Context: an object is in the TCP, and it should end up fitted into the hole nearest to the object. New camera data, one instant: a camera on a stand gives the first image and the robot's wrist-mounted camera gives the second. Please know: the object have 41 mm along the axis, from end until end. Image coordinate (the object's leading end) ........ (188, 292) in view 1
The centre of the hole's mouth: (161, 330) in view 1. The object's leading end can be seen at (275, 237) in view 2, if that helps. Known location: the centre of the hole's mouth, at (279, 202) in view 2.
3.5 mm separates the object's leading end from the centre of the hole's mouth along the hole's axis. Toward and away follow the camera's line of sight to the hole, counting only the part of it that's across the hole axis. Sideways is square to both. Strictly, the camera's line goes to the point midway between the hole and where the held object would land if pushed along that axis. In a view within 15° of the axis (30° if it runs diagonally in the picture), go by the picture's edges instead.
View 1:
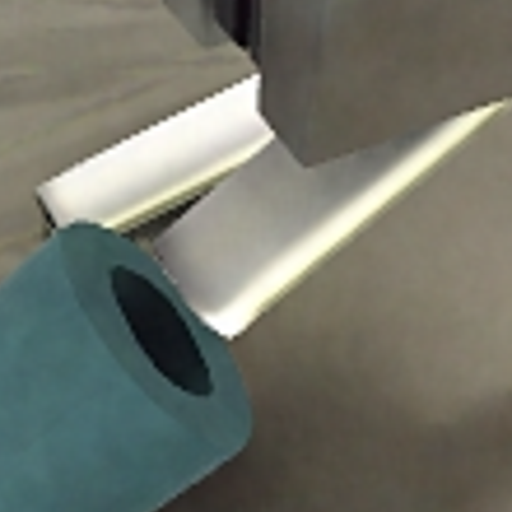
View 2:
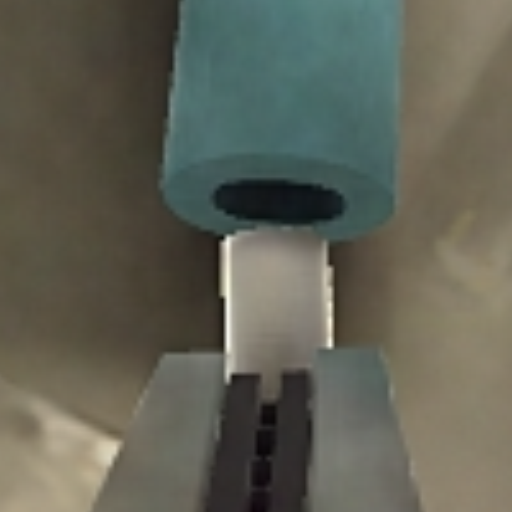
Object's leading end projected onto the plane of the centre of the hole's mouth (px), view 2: (277, 195)
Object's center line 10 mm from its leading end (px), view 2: (279, 366)
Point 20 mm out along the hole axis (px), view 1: (400, 138)

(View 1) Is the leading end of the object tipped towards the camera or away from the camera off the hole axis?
Towards
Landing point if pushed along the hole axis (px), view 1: (148, 325)
